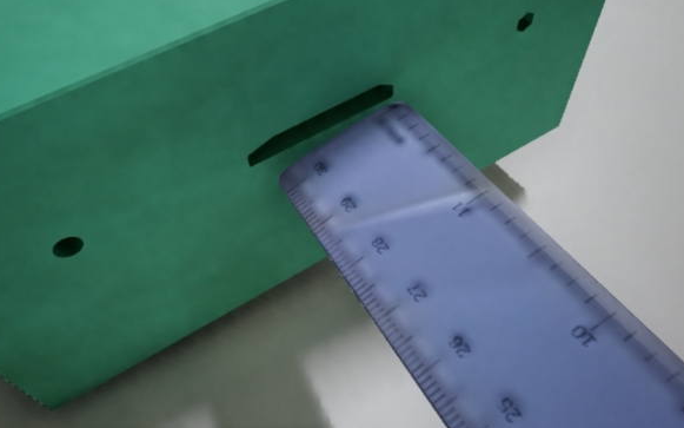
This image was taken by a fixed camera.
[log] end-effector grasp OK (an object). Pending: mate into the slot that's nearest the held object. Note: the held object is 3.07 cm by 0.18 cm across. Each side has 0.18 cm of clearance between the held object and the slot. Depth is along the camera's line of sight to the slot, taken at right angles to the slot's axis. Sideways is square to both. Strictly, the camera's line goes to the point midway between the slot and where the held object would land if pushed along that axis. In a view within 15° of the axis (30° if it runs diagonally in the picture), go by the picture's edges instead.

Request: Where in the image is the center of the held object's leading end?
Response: [335, 136]
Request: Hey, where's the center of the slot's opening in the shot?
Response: [323, 121]
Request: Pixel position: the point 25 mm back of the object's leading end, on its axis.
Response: [410, 222]
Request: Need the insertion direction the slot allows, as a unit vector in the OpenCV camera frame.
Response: [-0.48, -0.62, 0.62]
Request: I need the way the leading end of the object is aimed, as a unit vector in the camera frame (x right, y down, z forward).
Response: [-0.47, -0.62, 0.64]
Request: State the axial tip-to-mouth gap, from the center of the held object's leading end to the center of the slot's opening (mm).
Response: 2
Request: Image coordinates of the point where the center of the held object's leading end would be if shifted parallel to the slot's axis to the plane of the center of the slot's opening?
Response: [329, 129]
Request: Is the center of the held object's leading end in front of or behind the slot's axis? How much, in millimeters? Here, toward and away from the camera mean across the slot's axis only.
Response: 4 mm behind
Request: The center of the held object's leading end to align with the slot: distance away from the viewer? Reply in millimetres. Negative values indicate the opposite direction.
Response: -4
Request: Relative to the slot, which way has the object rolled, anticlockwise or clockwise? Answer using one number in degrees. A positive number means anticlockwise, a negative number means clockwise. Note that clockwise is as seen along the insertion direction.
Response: 11
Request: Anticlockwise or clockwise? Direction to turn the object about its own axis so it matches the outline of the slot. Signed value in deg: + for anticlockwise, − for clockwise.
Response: -11
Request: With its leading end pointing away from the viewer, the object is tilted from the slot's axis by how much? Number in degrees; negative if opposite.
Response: 1
